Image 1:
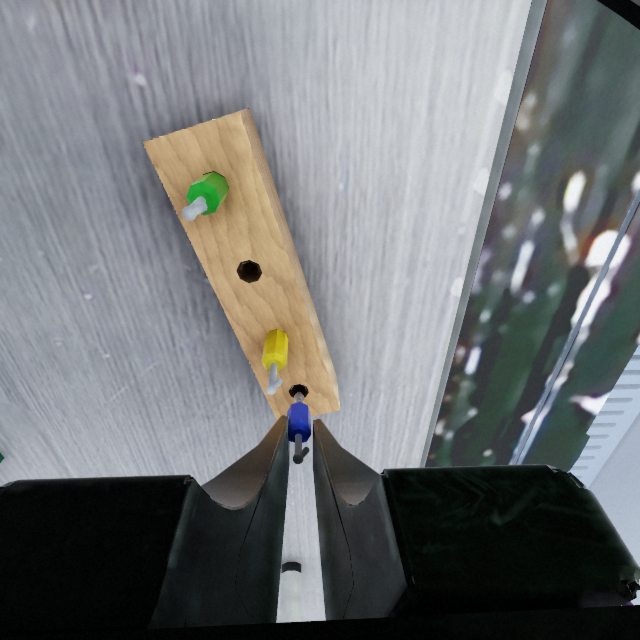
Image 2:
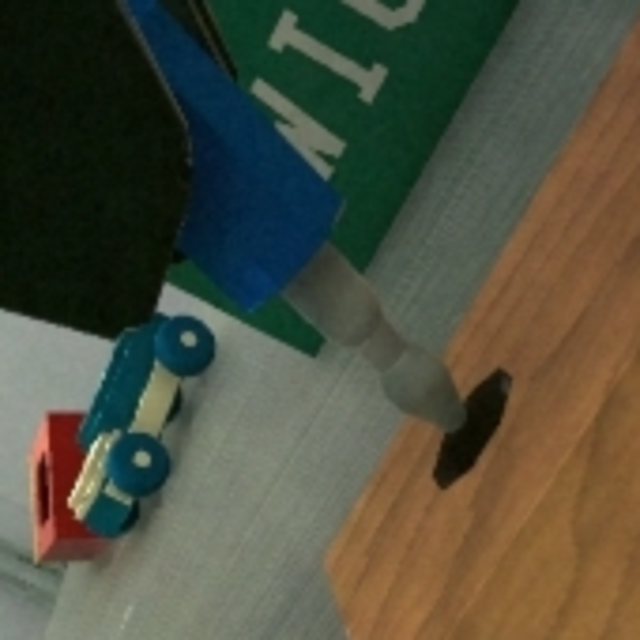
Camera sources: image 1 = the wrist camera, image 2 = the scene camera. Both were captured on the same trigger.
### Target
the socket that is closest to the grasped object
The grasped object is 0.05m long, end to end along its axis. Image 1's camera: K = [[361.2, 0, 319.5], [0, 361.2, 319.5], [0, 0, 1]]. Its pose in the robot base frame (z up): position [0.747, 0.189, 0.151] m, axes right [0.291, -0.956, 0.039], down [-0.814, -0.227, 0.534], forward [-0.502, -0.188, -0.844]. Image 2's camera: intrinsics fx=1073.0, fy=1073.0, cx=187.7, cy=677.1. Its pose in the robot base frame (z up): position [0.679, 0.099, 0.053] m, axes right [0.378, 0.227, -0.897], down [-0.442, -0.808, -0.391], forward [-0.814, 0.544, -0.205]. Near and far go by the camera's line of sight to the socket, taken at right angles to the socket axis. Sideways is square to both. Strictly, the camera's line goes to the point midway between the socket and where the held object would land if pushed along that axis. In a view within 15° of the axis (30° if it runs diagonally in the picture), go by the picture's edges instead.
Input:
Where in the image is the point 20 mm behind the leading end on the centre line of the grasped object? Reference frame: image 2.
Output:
(260, 223)
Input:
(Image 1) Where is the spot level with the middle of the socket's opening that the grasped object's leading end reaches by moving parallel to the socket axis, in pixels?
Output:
(299, 391)
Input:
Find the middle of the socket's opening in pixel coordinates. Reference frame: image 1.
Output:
(298, 391)
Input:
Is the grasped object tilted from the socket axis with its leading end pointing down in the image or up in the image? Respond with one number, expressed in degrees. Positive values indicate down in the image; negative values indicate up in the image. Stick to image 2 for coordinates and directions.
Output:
15
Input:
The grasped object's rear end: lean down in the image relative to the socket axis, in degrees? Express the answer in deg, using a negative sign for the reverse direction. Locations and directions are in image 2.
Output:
-15
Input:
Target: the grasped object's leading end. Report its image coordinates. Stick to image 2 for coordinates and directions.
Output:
(459, 424)
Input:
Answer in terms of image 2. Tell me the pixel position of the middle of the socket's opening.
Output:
(470, 429)
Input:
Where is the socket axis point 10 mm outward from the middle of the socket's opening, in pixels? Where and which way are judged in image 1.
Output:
(298, 407)
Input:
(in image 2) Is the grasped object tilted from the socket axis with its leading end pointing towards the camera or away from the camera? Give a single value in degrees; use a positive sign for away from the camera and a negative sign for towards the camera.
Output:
7
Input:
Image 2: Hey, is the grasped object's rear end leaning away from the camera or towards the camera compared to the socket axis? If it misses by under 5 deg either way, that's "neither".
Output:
towards
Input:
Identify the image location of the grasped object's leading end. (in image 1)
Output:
(299, 393)
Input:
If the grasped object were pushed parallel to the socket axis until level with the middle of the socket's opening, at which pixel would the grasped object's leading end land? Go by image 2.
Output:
(471, 430)
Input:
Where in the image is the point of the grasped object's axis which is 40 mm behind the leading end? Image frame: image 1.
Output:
(298, 444)
